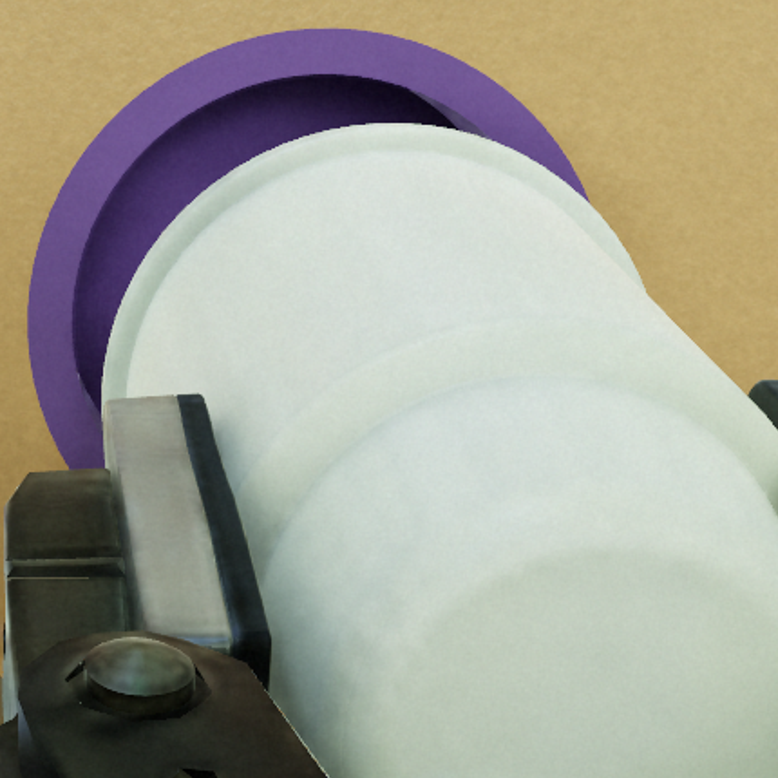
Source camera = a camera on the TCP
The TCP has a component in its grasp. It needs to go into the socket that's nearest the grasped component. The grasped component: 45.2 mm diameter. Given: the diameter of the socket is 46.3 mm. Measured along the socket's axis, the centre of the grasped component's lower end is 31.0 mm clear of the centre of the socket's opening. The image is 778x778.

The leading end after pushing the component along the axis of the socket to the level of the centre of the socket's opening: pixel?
[318, 326]

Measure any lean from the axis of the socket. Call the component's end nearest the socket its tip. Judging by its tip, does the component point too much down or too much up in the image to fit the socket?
up

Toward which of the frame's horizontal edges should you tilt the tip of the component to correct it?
Toward the bottom edge

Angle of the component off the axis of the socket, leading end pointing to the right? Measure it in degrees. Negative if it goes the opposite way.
0

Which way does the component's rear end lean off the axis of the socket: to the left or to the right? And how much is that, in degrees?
0°

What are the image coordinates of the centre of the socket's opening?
[317, 320]

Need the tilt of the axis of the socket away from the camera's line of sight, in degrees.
13

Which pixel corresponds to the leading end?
[375, 391]

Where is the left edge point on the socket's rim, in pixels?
[71, 319]

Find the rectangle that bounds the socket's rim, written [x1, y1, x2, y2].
[72, 74, 563, 556]
